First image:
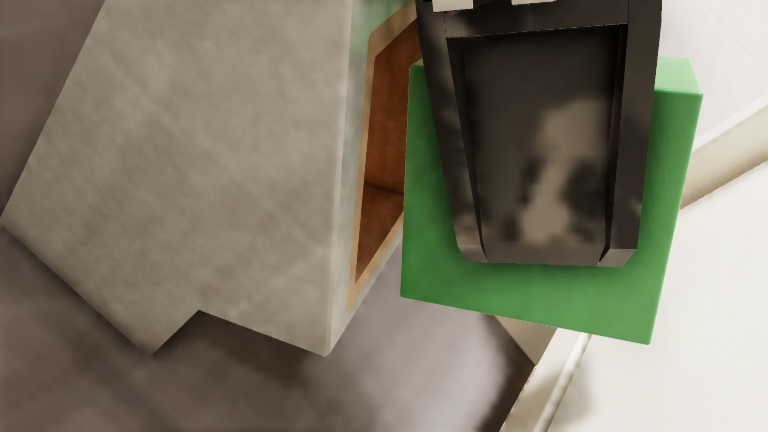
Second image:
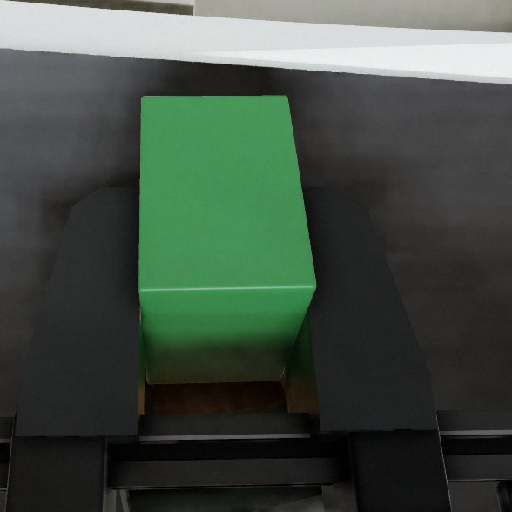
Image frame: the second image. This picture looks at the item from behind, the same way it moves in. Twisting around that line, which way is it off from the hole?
Clockwise.
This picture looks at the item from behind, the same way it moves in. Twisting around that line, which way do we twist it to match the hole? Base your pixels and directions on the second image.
Counterclockwise.
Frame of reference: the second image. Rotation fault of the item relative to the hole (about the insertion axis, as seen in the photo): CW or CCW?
CW
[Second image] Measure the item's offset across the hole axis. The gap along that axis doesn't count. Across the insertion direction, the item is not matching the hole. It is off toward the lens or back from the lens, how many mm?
Back from the lens, 2 mm.
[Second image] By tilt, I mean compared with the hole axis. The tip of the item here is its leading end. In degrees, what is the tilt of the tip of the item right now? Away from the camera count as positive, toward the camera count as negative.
+8°
